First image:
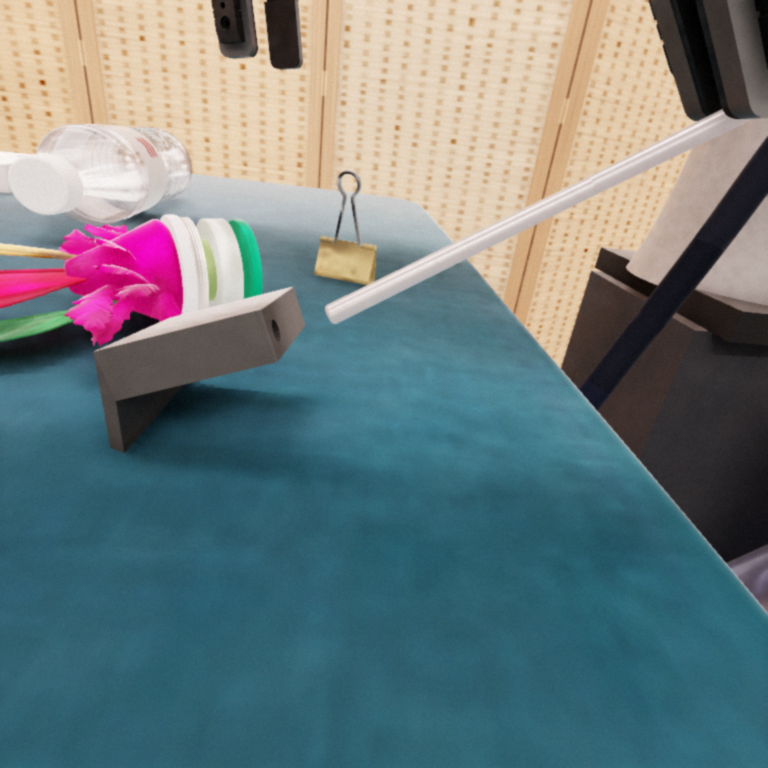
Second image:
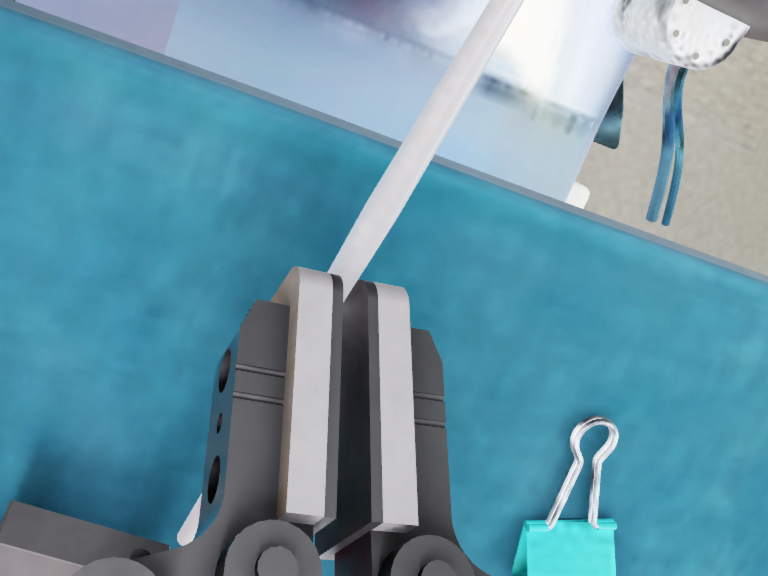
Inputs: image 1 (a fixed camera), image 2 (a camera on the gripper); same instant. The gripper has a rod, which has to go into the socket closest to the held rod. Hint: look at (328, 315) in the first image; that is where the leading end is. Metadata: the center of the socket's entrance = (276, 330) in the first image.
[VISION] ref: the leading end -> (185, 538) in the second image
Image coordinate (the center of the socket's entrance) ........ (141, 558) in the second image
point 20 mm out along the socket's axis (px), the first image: (360, 310)
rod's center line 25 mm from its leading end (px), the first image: (435, 263)
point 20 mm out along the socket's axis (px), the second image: (166, 509)
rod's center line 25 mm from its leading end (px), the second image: (213, 492)
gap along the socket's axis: 13.7 mm
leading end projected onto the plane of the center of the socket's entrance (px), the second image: (167, 571)
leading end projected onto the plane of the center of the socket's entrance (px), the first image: (267, 331)

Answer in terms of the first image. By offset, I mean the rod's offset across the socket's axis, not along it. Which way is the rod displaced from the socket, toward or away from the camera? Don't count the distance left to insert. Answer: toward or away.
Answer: toward

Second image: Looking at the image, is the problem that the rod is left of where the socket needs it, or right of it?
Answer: It's right of it.

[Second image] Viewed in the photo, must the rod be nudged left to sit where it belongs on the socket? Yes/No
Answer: Yes
